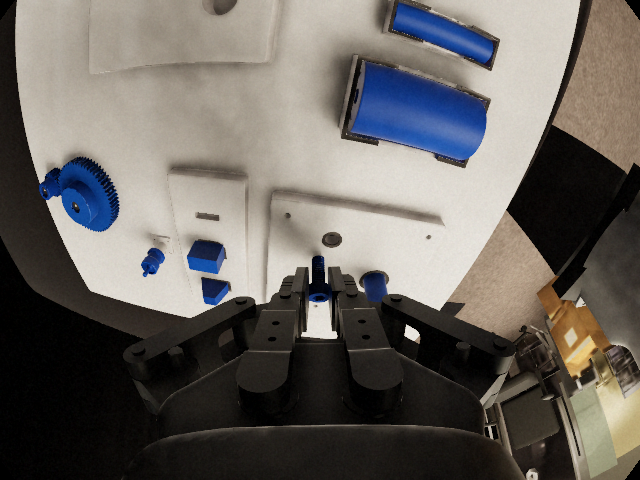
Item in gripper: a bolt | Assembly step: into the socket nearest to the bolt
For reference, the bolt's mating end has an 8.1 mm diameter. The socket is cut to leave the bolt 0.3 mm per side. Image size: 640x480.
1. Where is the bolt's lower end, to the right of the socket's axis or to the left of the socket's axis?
left
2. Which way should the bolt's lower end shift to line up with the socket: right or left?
right
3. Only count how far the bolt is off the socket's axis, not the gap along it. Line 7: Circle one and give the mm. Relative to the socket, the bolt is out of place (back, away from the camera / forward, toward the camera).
Back, away from the camera, 13 mm
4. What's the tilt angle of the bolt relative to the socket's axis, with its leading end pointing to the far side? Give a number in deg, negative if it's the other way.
-12
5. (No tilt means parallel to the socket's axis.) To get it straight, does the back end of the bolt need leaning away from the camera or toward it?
Toward the camera
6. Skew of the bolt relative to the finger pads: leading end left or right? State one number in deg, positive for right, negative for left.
0
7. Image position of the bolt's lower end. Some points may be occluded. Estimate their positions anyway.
(318,258)
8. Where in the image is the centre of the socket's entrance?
(332,240)
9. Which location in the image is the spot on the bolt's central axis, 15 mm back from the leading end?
(318,278)
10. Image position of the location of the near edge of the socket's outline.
(332,234)
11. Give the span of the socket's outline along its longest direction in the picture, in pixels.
14
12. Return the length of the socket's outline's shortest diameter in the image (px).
11
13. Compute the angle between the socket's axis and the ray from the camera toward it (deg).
39
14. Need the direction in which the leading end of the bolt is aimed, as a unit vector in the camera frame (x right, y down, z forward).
[-0.02, -0.78, 0.63]
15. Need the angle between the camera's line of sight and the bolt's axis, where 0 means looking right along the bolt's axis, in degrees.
55
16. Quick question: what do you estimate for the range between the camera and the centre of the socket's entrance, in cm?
16.6 cm
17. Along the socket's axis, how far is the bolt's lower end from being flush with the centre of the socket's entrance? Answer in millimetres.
3 mm
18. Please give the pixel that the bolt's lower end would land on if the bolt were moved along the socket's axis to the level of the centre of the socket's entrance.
(318,255)
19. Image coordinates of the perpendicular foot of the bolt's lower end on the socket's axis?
(332,243)
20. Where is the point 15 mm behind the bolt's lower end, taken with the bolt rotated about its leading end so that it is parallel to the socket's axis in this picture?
(317,275)
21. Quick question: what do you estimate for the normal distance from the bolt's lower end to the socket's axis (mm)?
15
